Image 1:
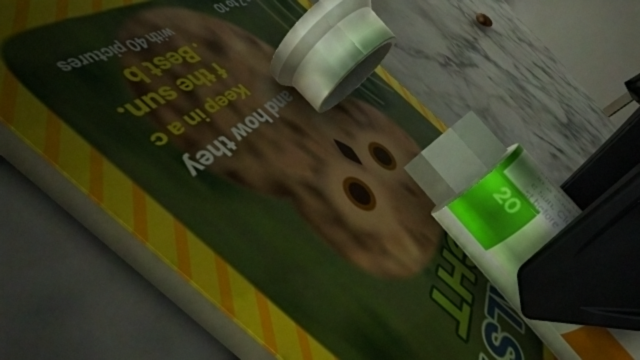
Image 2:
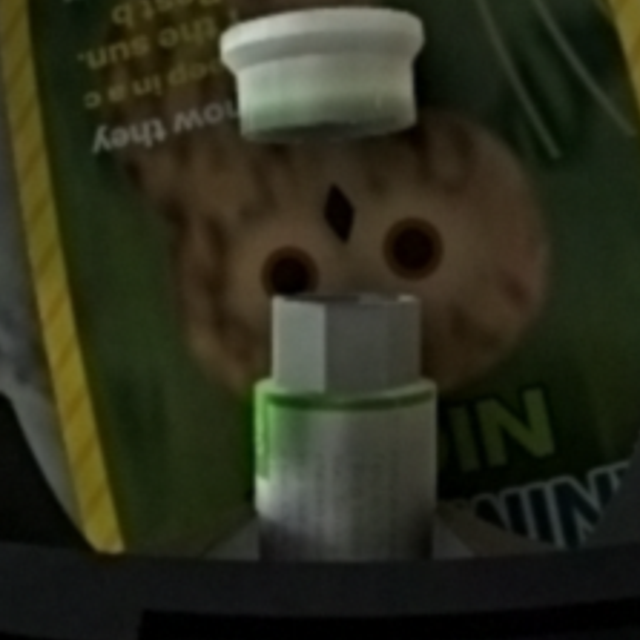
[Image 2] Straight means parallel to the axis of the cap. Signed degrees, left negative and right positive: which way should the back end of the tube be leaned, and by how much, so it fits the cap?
+4.3°
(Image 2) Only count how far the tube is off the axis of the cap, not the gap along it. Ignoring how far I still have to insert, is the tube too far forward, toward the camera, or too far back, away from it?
It's too far forward.
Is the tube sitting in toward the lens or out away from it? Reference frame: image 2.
in
